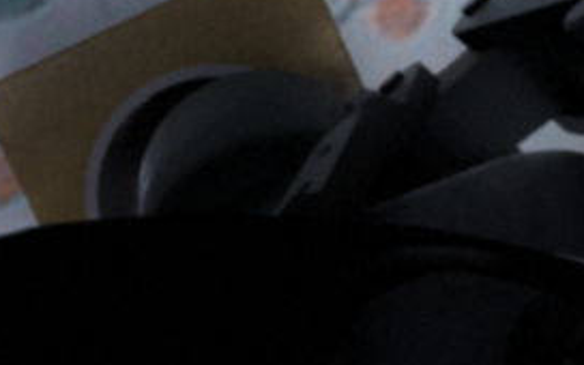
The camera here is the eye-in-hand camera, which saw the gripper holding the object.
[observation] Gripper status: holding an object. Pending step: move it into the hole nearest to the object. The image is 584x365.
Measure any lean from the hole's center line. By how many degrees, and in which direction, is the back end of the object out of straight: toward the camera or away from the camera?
4°, away from the camera

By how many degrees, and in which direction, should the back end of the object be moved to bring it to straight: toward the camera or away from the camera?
4°, toward the camera

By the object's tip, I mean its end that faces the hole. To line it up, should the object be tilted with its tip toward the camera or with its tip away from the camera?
Tilt it 4° with its tip away from the camera.

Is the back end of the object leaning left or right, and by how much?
Right, 5°

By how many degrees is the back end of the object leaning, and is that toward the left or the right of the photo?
5°, toward the right.

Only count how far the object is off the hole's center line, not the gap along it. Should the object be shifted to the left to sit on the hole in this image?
Yes

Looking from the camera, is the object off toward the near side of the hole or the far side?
Near side

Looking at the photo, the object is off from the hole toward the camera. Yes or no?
Yes
